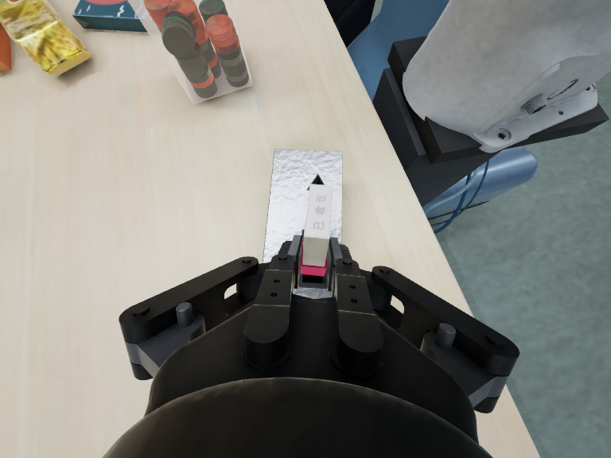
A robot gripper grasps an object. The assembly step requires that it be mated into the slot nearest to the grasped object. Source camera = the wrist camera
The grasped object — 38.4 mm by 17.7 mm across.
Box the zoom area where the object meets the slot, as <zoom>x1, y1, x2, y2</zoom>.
<zoom>270, 190, 410, 330</zoom>
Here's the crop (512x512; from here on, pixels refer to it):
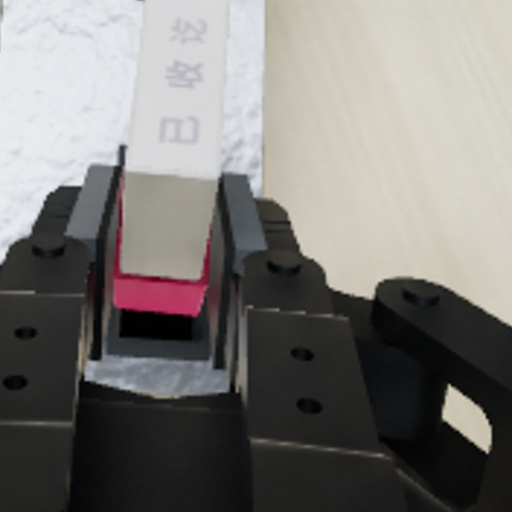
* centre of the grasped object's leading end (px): (163, 225)
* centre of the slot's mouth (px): (162, 248)
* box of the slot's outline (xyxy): [114, 160, 208, 342]
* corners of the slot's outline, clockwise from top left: (125, 160), (208, 165), (202, 342), (114, 337)
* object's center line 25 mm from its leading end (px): (168, 180)
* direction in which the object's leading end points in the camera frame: [0.00, 0.44, 0.90]
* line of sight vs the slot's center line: 7.8°
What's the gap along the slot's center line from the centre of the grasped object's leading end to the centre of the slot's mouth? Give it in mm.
Can't tell exactly from nearly end-on: roughly 0 to 11 mm. A side view would settle it.
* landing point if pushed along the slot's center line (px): (162, 230)
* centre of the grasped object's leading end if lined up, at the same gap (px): (163, 244)
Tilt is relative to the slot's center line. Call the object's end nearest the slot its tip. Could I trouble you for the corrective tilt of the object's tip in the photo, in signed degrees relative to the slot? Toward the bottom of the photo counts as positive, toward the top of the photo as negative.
-10.8°
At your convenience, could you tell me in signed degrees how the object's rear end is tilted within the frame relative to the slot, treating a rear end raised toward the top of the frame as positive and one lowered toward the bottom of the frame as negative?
+10.8°
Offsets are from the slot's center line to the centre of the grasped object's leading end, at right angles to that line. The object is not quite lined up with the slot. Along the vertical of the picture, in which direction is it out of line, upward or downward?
Upward
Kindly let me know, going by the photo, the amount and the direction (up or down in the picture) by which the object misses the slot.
Up, 4.1 mm
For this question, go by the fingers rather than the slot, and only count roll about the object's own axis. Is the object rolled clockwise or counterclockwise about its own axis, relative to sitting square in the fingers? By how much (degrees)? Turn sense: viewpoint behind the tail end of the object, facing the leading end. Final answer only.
1.6° clockwise
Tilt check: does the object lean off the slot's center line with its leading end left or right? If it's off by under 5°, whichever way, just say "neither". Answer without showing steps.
neither
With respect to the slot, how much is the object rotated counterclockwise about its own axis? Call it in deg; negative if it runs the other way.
-2.7
